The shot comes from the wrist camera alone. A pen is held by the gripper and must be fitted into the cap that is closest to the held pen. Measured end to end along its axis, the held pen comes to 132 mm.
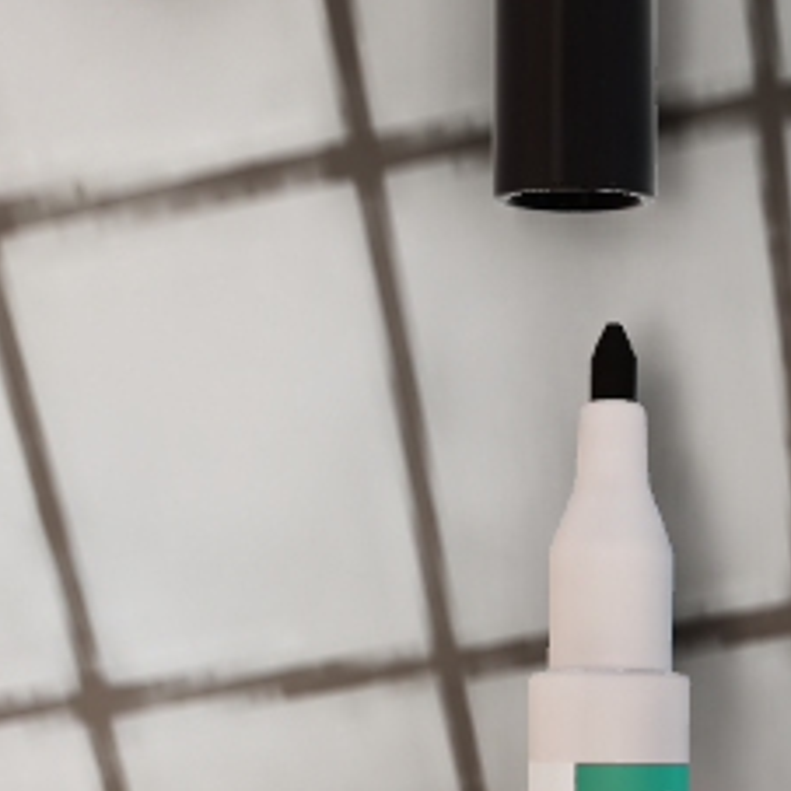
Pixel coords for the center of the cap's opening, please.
[574, 201]
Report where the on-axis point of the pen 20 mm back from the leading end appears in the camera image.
[611, 551]
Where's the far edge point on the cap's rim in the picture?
[575, 211]
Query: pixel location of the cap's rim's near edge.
[573, 190]
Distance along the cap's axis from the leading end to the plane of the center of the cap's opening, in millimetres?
10.7 mm
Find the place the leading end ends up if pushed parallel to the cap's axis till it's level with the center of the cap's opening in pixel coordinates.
[614, 193]
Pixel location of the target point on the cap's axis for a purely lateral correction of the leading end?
[575, 328]
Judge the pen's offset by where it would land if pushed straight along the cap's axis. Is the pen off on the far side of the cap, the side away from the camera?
No
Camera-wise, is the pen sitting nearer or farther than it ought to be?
nearer
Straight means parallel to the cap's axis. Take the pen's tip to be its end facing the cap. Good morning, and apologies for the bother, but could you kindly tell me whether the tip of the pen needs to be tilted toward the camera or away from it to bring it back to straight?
Toward
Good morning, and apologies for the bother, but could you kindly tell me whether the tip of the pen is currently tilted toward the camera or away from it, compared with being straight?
Away
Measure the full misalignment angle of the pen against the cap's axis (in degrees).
10
